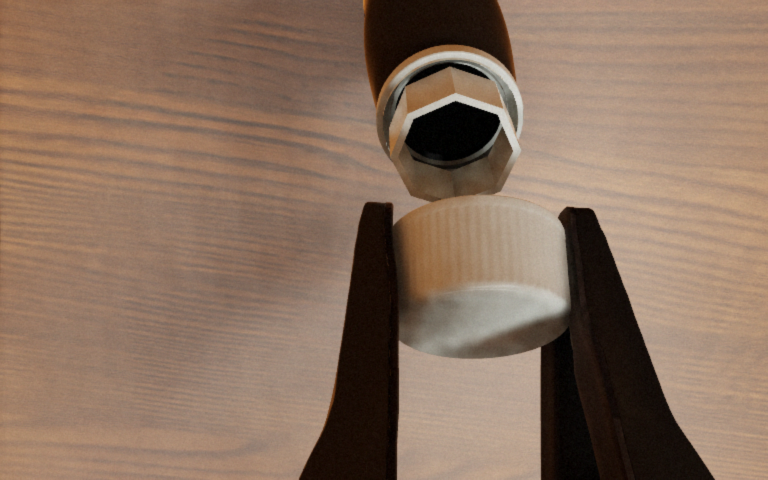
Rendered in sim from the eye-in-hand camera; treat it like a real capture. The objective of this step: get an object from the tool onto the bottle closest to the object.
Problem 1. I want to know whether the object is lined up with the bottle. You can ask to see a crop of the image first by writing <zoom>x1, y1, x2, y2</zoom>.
<zoom>180, 10, 610, 440</zoom>
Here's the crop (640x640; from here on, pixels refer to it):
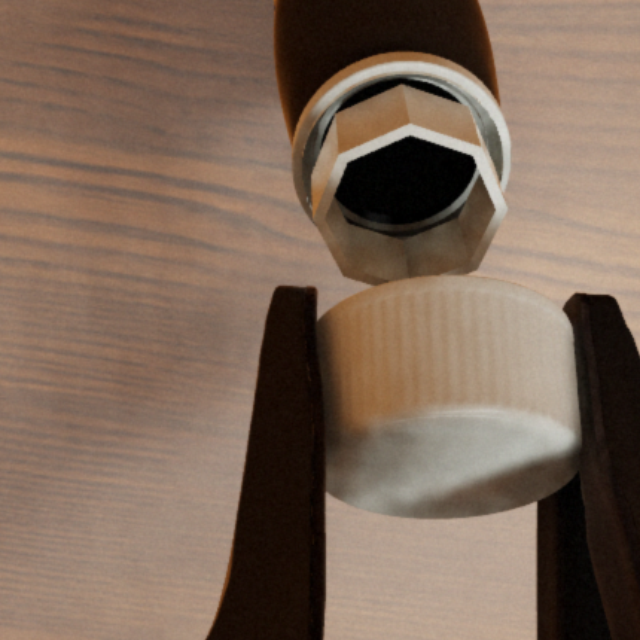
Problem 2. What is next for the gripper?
Swing the object's tail end 6 deg right and 25 deg to the near side, pivoting on its leading end. Move the object 0.0005 m left and 0.0050 m to the near side. Then guide it straight on.
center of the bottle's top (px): (410, 214)
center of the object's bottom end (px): (438, 345)
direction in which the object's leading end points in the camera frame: [0.00, -0.87, 0.50]
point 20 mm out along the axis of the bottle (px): (425, 299)
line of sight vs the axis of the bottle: 29 deg
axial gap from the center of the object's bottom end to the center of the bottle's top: 0.0222 m
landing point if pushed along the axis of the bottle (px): (420, 247)
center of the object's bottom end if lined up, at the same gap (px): (427, 309)
